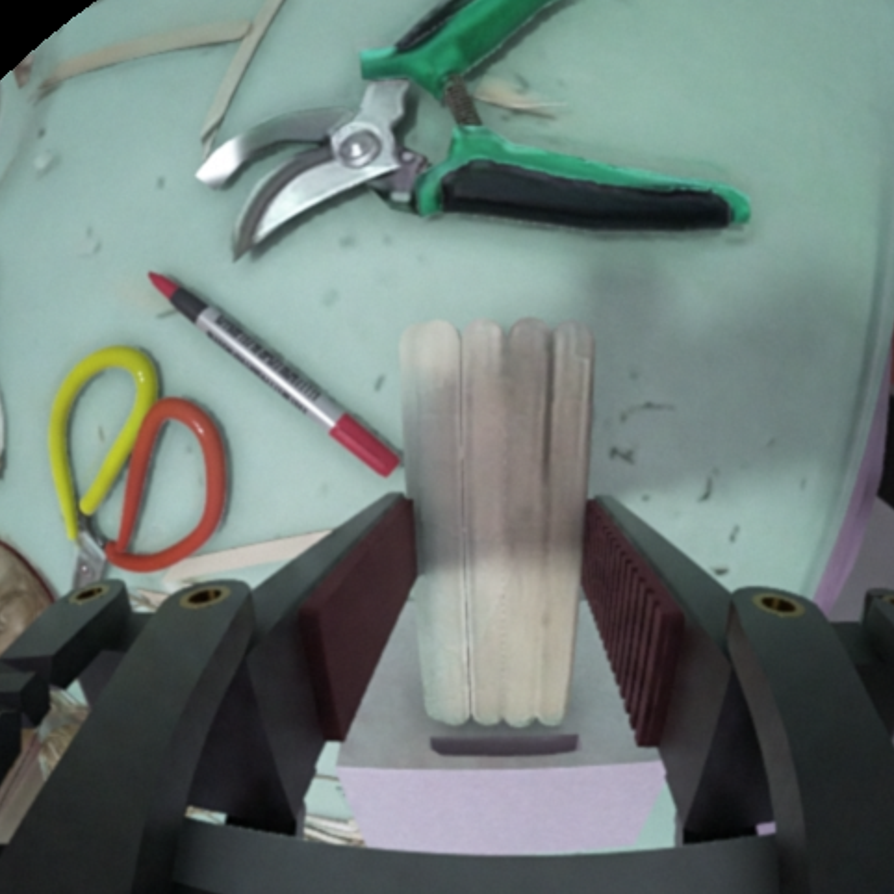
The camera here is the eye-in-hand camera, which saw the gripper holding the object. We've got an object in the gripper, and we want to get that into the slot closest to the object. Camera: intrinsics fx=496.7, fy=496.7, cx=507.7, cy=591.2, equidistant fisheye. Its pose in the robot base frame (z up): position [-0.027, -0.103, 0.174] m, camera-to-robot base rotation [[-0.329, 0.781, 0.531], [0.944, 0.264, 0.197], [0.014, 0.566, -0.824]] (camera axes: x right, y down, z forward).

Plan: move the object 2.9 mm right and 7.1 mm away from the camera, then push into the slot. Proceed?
Not yet. That move goes the wrong way. Tilt the object's tail end 7 deg towards the camera, pivoting on its leading end. Twist it 3 deg counterclockwise, as seen from its tail end. Shift the object 2.9 mm right and 7.1 mm towards the camera. Then guide it straight in.
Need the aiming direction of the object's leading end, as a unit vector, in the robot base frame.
[0.94, 0.32, 0.12]
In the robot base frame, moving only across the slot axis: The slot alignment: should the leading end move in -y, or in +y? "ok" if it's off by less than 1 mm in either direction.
+y
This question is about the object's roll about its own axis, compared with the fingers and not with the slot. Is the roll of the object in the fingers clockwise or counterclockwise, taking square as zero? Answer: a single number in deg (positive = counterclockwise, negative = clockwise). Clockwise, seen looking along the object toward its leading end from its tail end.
0
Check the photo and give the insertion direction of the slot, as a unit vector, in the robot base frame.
[0.95, 0.30, 0.00]
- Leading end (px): (497, 721)
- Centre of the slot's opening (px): (505, 746)
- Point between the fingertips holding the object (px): (498, 537)
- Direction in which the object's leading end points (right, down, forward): [-0.01, 0.89, 0.46]
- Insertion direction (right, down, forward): [-0.03, 0.82, 0.57]
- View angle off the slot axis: 38 deg
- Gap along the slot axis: 3.2 mm
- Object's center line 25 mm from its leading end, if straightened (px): (498, 663)
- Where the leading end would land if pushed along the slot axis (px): (497, 728)
